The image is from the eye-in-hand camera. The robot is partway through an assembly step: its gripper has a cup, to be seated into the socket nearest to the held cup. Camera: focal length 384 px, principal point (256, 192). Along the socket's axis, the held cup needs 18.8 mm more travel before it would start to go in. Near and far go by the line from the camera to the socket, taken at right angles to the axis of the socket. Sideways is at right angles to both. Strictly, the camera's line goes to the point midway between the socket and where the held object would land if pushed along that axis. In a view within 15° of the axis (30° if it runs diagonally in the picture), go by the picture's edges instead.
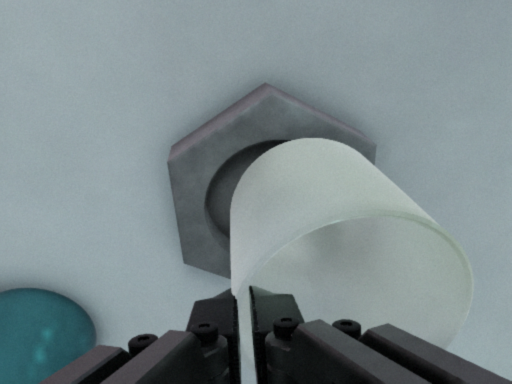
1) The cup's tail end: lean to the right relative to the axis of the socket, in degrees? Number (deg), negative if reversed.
-0.3
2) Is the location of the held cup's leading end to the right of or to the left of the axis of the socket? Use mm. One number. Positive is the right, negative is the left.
14.6
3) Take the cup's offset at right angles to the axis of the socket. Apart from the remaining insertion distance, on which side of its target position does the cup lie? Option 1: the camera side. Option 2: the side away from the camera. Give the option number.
1
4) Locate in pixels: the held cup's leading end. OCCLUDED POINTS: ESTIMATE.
(305, 207)
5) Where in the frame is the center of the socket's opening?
(275, 207)
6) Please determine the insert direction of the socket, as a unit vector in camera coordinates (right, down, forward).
[-0.10, -0.44, 0.89]
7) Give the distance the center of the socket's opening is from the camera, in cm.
21.5 cm
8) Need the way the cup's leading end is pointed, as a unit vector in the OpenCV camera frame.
[-0.10, -0.44, 0.89]
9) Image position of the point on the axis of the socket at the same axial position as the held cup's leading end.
(281, 224)
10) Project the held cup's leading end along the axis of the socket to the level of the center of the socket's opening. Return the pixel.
(297, 191)
